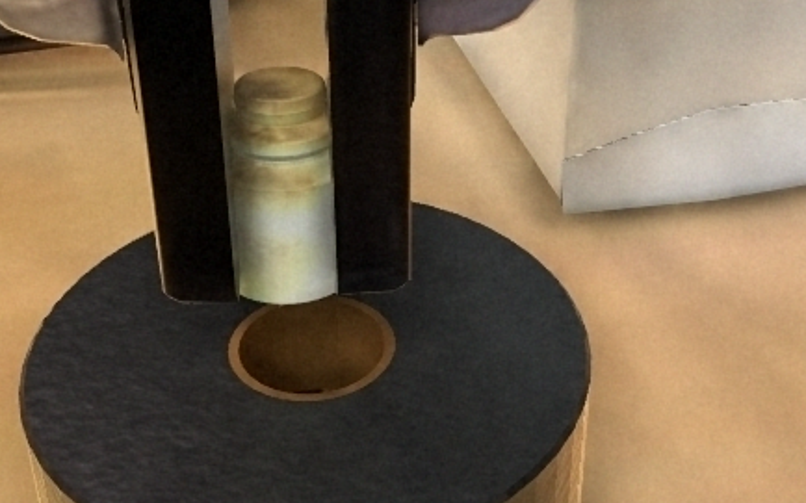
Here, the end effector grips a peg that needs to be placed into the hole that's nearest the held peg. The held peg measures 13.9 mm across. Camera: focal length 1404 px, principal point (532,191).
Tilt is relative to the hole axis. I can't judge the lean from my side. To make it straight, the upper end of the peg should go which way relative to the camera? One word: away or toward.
toward
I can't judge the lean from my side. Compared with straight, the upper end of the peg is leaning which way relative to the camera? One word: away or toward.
away
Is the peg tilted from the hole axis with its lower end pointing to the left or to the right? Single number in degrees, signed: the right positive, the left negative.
-0.5
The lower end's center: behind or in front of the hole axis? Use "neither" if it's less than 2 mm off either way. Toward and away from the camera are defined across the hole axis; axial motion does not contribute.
behind
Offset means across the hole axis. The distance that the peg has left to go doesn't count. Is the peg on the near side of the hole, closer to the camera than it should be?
No
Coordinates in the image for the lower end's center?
(290,271)
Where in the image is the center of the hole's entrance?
(312,345)
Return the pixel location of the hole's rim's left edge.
(238,351)
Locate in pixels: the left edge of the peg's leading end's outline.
(221,276)
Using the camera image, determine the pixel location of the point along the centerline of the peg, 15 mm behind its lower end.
(282,136)
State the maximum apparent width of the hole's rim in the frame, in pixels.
147
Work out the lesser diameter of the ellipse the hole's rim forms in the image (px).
93
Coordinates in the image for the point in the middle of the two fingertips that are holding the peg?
(288,243)
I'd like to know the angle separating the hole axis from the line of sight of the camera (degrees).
50.3
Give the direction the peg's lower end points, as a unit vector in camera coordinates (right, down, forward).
[-0.03, 0.89, 0.46]
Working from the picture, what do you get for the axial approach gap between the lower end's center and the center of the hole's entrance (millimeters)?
7
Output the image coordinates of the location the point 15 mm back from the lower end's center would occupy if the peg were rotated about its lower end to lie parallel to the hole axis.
(281,145)
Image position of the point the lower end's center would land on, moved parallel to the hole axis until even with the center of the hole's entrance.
(294,324)
